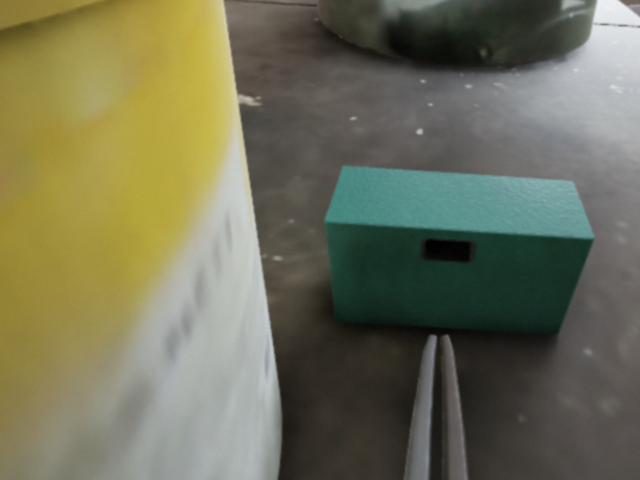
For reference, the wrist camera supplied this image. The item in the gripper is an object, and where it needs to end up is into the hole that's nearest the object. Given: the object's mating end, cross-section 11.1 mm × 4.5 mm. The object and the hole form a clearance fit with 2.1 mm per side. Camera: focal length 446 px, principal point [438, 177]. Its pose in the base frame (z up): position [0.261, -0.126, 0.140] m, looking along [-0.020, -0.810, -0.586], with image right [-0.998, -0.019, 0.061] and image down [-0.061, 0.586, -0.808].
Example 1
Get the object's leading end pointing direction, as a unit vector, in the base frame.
[0.01, -1.00, 0.02]

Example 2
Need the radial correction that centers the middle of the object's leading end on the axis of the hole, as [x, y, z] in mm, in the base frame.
[-2.0, 0.0, 8.2]

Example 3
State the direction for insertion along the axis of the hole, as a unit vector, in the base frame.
[0.00, -1.00, 0.00]

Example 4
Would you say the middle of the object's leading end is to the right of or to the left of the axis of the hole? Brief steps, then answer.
Leading end at [438, 336], hole at [448, 250]
Gap along the axis ≈ 25.2 mm
Pushed straight in, it lands at [440, 268]
Its miss has a component of 7.7 px to the left
Scale that way ≈ 3.15 px/mm
Offset = 7.7 / 3.15 = 2.4 mm
Answer: Left

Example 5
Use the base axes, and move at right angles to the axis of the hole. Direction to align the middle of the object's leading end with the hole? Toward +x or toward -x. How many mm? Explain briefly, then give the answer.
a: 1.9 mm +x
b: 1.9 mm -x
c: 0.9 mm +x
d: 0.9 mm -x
Move to the right ≈ 2.4 mm, along [-1.00, 0.00, 0.06]
Move further from the camera ≈ -8.1 mm, along [-0.06, 0.00, -1.00]
x: 2.4 × -1.0 + -8.1 × -0.06 = -1.9 mm
Answer: b

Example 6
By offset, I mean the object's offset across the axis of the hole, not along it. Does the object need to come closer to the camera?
Yes.

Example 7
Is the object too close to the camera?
No.
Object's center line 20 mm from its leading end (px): [438, 410]
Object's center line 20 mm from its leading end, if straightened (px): [437, 409]
